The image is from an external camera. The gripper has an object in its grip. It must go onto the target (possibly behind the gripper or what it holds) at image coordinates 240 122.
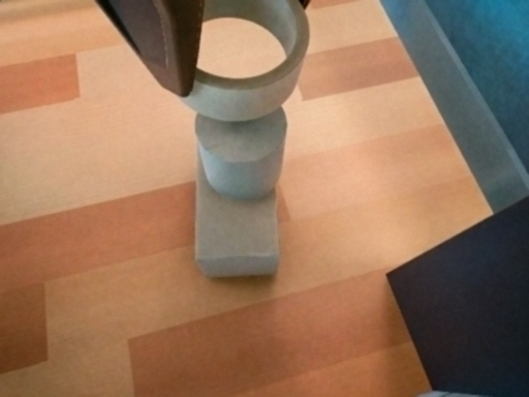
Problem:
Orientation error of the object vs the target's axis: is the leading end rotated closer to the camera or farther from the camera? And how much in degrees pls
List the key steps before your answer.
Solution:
If it were straight, the object would be seen about 43° from end-on
It's seen about 39° from end-on
Its back end leans 43 - 39 = 4° closer to the camera, so its leading end points farther from the camera
Answer: Farther, 4°

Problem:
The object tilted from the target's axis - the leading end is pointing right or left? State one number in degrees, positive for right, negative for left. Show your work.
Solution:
Leading end at (232, 62)
10 mm back along its center line: (233, 38)
If it were straight, that would be at (230, 35)
The difference has a component of 2.9 px right
At about 3.69 px/mm, that's 2.9 / 3.69 = 0.8 mm
Its back end leans asin(0.8 / 10) = 5° that way, so its leading end points left
Answer: -5

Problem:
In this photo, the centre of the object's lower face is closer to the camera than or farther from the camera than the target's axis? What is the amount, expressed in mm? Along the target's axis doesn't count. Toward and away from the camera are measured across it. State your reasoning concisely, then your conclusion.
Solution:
Leading end at (232, 62), target at (240, 122)
Gap along the axis ≈ 12.0 mm
Pushed straight on, it lands at (234, 89)
Its miss has a component of 33.5 px farther from the camera
Scale that way ≈ 2.58 px/mm
Offset = 33.5 / 2.58 = 13.0 mm
Answer: Farther, 13.0 mm

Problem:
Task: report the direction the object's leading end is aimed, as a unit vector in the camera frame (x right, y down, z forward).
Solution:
[-0.11, 0.33, 0.94]

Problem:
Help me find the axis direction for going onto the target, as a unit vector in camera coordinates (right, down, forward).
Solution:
[-0.02, 0.41, 0.91]

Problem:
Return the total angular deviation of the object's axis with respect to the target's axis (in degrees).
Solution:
7°
